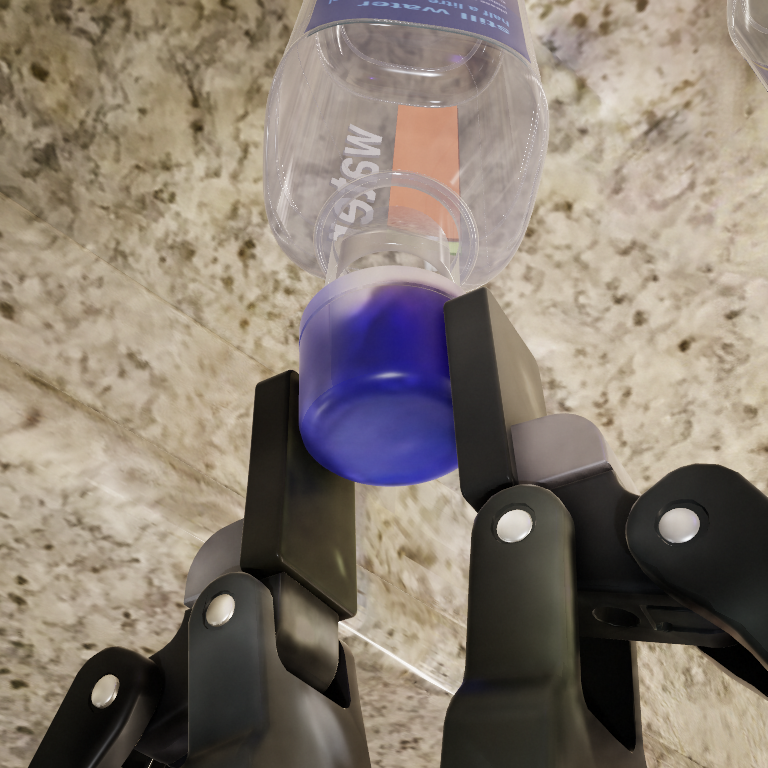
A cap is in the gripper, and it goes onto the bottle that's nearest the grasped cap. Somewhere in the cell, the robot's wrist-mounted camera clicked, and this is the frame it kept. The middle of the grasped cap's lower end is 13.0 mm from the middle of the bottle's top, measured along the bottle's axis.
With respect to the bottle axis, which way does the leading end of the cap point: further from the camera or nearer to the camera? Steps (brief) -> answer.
Leading end at [389, 331]
20 mm back along its center line: [395, 423]
If it were straight, that would be at [383, 410]
The difference has a component of 14.1 px further from the camera
At about 4.72 px/mm, that's 14.1 / 4.72 = 3.0 mm
Its tail end leans asin(3.0 / 20) = 9° that way, so its leading end points nearer to the camera
So: nearer
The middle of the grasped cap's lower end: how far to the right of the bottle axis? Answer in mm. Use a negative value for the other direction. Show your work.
Leading end at [389, 331], bottle at [391, 301]
Gap along the axis ≈ 13.0 mm
Pushed straight on, it lands at [392, 288]
Its miss has a component of 0.4 px to the right
Scale that way ≈ 5.46 px/mm
Offset = 0.4 / 5.46 = 0.1 mm
So: 0.1
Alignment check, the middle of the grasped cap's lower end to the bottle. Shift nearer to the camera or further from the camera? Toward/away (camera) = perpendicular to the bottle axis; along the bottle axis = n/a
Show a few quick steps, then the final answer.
Leading end at [389, 331], bottle at [391, 301]
Gap along the axis ≈ 13.0 mm
Pushed straight on, it lands at [392, 288]
Its miss has a component of 13.2 px nearer to the camera
Scale that way ≈ 4.49 px/mm
Offset = 13.2 / 4.49 = 2.9 mm
So: further
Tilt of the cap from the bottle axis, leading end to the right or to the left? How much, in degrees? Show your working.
Leading end at [389, 331]
20 mm back along its center line: [395, 423]
If it were straight, that would be at [383, 410]
The difference has a component of 12.5 px to the right
At about 6.43 px/mm, that's 12.5 / 6.43 = 1.9 mm
Its tail end leans asin(1.9 / 20) = 5° that way, so its leading end points to the left
So: left, 5°
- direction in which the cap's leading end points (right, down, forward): [-0.04, -0.76, 0.65]
